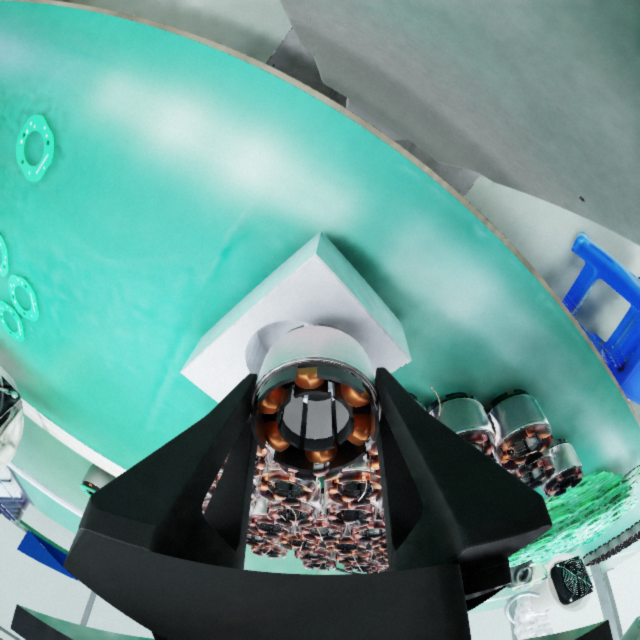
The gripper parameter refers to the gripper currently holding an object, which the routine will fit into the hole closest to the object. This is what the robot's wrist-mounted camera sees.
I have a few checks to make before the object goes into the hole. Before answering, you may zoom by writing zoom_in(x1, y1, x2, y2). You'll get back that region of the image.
zoom_in(180, 230, 430, 480)
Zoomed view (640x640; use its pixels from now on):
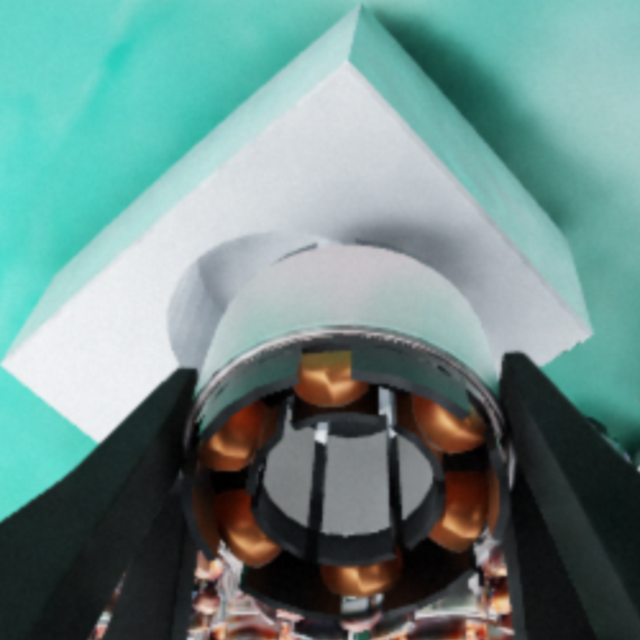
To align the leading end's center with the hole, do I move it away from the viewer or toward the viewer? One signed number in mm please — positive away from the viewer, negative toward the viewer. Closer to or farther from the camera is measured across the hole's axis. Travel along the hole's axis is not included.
7
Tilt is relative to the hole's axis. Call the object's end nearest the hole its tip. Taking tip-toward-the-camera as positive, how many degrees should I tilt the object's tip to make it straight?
12 degrees
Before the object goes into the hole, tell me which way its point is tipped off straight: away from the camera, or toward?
Away
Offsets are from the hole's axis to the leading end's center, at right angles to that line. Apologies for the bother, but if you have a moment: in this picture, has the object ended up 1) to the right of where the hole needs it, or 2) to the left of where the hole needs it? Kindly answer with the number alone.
1
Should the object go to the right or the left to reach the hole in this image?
The left
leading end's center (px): (350, 353)
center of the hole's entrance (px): (291, 341)
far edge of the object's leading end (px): (333, 451)
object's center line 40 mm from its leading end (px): (345, 506)
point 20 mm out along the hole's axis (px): (275, 418)
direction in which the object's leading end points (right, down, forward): [0.01, -0.34, 0.94]
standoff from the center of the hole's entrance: 10 mm
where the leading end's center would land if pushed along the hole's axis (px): (354, 318)
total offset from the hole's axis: 13 mm
